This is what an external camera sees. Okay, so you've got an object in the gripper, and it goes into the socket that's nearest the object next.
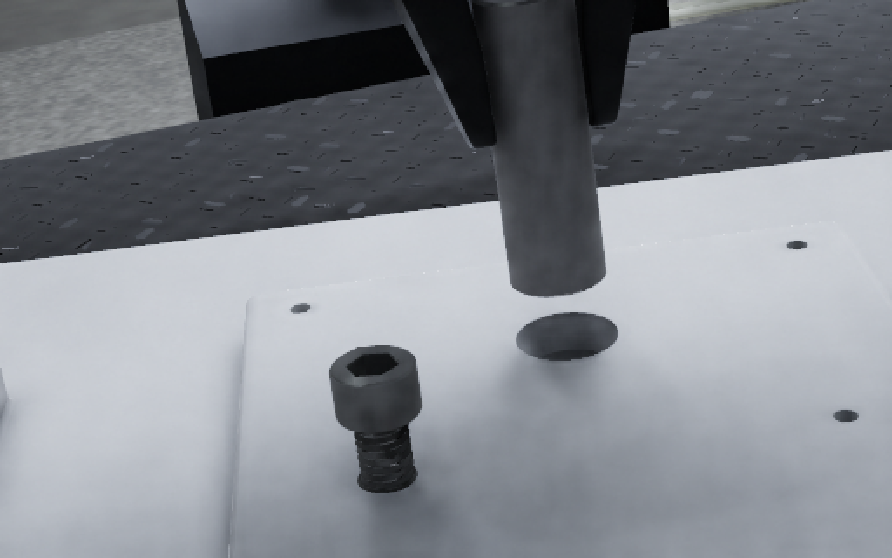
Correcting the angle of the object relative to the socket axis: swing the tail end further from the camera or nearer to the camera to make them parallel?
nearer

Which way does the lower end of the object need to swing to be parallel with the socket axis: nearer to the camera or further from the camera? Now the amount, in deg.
4° further

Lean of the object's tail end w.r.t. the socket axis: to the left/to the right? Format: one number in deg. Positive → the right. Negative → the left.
-2

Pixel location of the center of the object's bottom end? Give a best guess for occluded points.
(558, 279)

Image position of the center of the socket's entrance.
(566, 335)

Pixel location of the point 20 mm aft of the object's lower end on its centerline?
(544, 166)

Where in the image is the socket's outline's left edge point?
(515, 339)

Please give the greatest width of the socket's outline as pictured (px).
102

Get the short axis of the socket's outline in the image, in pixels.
47

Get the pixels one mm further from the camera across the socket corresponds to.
2.7

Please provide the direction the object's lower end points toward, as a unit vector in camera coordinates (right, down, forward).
[0.14, 0.92, 0.36]

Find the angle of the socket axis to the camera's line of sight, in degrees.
62

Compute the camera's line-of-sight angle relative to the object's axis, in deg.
68

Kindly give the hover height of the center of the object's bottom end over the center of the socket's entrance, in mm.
10.4

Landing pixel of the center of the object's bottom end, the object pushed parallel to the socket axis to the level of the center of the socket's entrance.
(563, 334)

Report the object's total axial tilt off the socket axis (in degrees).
4
